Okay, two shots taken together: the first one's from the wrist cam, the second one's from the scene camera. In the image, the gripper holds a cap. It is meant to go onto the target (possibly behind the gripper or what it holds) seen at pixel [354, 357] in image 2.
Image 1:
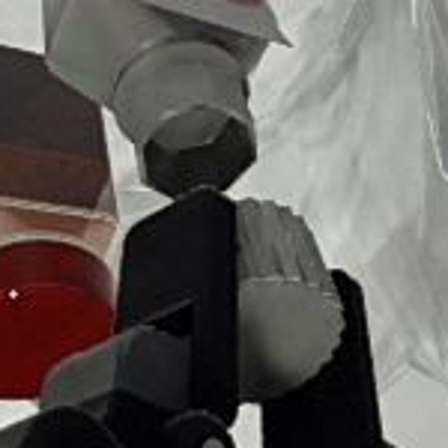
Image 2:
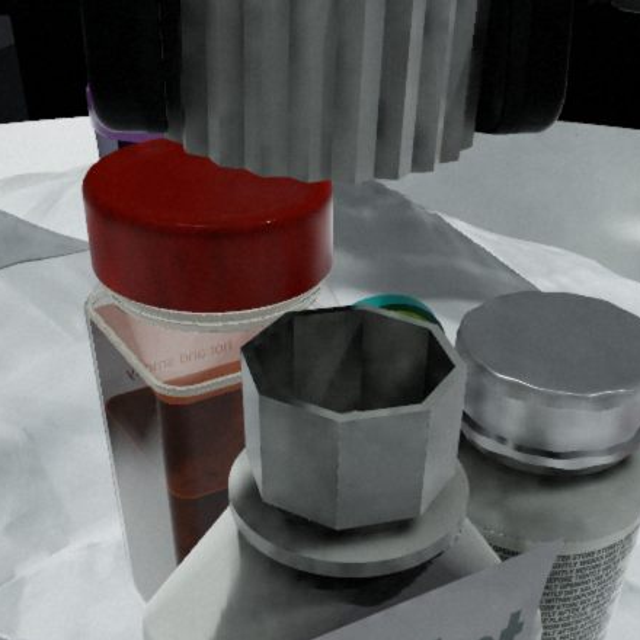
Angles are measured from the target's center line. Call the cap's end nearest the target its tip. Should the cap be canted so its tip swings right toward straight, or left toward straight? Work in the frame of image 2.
Right

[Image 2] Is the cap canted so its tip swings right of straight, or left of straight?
Left

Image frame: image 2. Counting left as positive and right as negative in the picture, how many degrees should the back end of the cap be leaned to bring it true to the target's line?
2°

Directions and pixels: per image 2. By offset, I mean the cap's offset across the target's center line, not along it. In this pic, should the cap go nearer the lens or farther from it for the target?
Nearer

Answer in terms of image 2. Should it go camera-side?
Yes.

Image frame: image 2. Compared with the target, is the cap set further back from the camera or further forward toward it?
Further back

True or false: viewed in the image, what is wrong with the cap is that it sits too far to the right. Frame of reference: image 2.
False

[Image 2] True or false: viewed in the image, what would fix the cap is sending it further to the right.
True

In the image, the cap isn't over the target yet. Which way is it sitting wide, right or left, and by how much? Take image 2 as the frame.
Left, 5 mm
